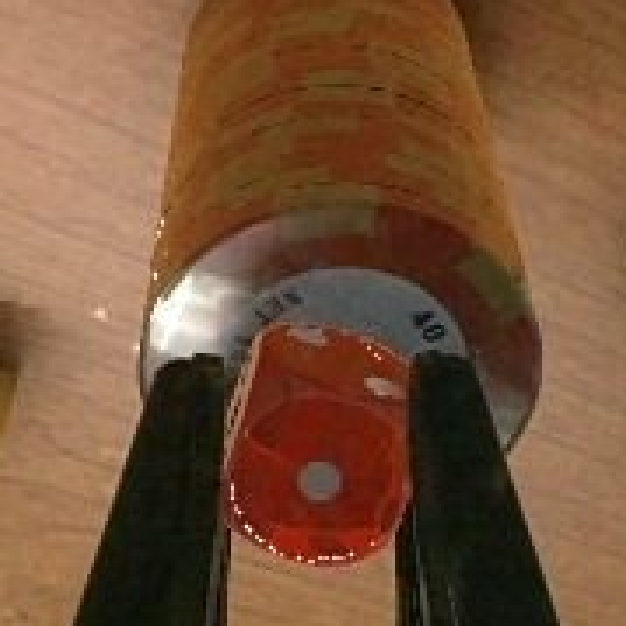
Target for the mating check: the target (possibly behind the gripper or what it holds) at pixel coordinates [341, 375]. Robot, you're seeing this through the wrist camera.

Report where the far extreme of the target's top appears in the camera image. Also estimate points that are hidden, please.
(345,531)
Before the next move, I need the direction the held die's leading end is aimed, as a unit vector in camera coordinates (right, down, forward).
[-0.05, -0.18, 0.98]
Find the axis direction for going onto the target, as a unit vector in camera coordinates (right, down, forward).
[-0.04, -0.42, 0.91]
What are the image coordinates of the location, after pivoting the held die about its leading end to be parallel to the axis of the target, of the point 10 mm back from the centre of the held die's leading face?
(318,475)
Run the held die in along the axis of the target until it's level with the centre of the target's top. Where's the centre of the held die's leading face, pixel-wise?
(316,377)
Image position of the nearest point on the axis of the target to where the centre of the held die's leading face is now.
(342,401)
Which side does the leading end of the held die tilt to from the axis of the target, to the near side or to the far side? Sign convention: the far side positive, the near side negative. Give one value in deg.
15
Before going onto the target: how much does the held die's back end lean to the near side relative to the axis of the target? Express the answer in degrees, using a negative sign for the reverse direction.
15
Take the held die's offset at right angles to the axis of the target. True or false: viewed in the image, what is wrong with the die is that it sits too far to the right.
False
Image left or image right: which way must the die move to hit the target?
Image right
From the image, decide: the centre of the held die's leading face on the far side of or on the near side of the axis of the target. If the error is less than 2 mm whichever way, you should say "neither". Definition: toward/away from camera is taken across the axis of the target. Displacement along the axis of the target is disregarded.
neither
